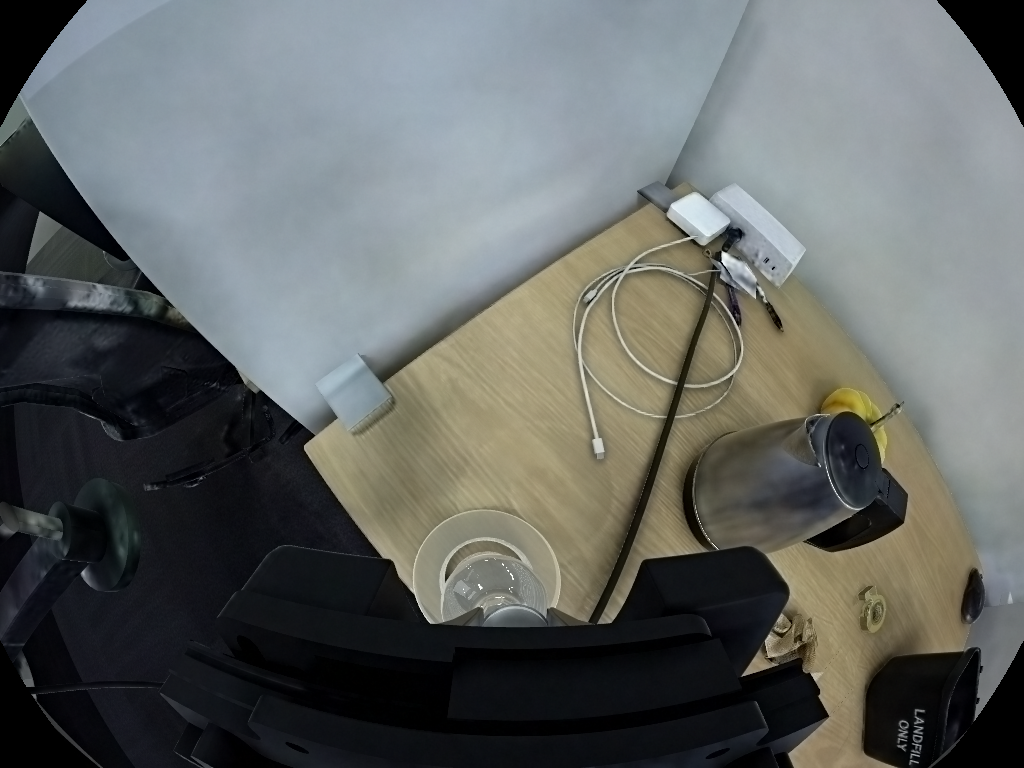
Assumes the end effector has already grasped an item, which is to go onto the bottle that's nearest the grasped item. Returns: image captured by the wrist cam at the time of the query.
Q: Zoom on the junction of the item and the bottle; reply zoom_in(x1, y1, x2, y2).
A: zoom_in(460, 570, 570, 680)
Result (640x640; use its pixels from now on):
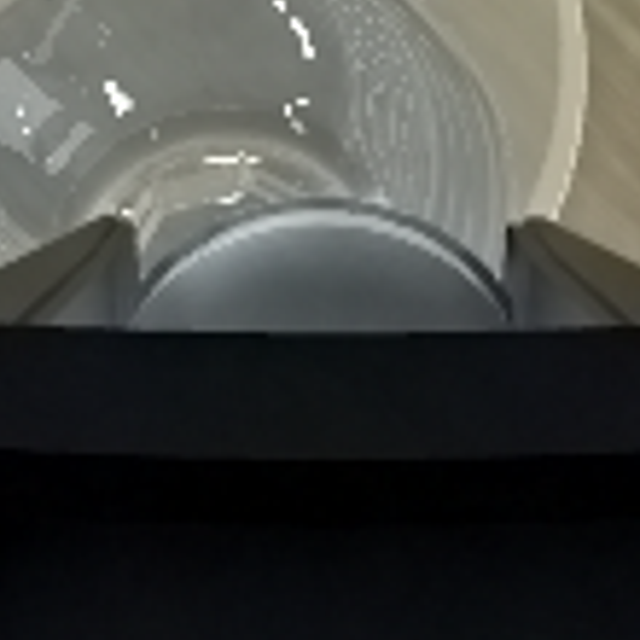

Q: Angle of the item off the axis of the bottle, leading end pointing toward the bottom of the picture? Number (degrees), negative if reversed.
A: 5
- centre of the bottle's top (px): (237, 301)
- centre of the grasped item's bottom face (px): (320, 400)
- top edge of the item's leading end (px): (320, 195)
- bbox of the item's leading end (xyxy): [102, 196, 537, 598]
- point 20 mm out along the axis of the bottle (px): (256, 353)
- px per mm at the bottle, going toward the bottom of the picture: 11.5
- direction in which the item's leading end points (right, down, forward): [0.01, 0.48, 0.88]

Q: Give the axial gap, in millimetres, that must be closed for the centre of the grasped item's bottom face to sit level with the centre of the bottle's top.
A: Unclear when looking along the axis: probably 32 to 52 mm. A side view would settle it.
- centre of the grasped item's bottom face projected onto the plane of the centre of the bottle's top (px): (275, 304)
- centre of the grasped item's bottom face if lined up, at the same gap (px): (274, 397)
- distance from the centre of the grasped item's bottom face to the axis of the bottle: 3 mm
